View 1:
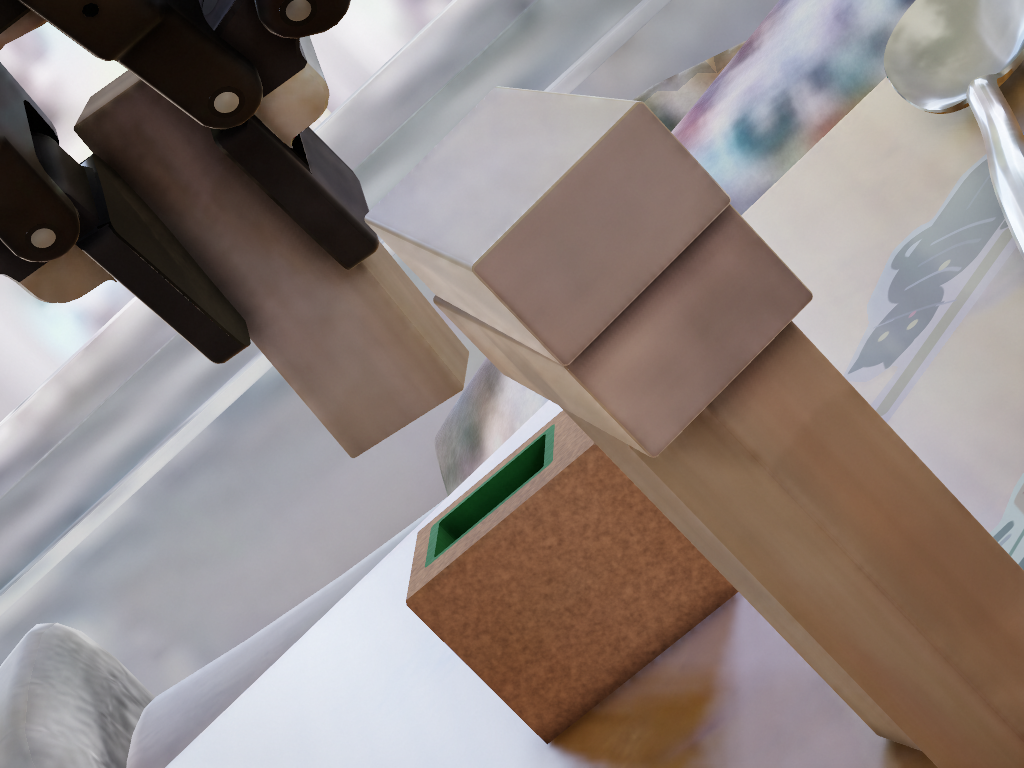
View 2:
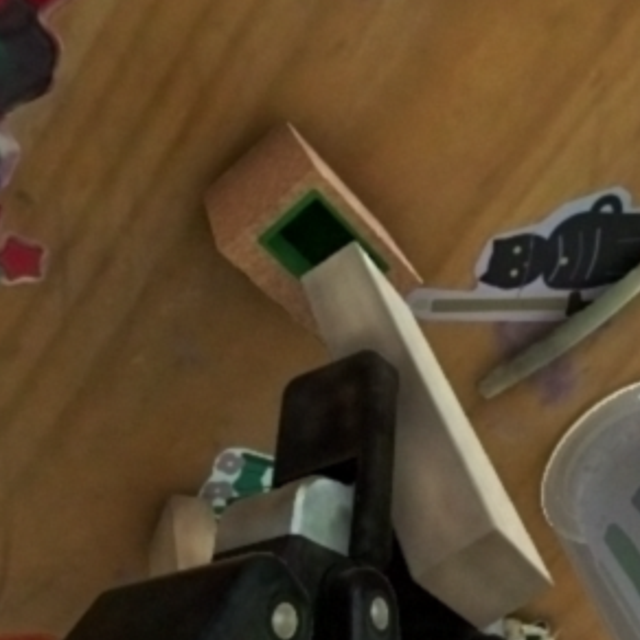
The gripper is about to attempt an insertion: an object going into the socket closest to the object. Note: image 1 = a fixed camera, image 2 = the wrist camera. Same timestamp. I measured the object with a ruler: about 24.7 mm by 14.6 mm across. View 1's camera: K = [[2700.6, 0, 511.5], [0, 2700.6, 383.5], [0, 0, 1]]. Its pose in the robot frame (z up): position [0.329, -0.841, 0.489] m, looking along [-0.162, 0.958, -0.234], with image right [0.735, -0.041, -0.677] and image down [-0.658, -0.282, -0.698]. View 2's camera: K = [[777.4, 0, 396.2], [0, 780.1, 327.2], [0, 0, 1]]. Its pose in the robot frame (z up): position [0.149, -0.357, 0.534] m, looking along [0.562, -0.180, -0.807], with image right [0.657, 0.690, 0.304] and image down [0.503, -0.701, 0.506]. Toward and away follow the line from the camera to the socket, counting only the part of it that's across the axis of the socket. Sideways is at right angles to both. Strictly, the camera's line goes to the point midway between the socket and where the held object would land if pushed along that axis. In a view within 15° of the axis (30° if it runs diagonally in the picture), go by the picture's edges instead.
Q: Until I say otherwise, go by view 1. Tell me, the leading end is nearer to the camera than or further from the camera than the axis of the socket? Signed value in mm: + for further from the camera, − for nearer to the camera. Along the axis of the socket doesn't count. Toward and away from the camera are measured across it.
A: 1.5
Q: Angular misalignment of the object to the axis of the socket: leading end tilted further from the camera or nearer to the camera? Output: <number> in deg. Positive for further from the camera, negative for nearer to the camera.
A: 6.4
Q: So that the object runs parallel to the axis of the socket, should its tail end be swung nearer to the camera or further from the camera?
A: further
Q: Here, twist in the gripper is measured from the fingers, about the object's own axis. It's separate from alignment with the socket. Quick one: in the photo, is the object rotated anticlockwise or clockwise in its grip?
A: It's rotated clockwise in its grip.
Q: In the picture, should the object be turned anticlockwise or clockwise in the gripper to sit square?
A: anticlockwise
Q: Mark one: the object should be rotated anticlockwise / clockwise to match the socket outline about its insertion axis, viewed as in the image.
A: anticlockwise
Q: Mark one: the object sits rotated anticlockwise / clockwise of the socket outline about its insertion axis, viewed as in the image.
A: clockwise
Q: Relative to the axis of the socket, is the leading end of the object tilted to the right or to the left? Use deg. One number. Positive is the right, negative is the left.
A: -4.7
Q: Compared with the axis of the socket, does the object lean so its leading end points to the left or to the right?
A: left
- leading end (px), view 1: (412, 406)
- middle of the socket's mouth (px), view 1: (490, 495)
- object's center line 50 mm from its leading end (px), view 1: (233, 189)
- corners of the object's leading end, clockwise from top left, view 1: (361, 422), (471, 352), (465, 390), (352, 461)
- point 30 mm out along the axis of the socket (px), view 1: (372, 376)
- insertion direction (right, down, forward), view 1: [0.68, 0.70, 0.23]
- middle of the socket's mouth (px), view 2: (326, 254)
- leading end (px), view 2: (355, 292)
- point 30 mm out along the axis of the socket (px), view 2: (358, 316)
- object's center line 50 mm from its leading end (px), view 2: (431, 459)
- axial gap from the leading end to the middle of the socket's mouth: 21.0 mm
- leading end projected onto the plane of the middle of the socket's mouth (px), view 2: (333, 251)
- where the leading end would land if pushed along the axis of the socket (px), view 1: (493, 489)
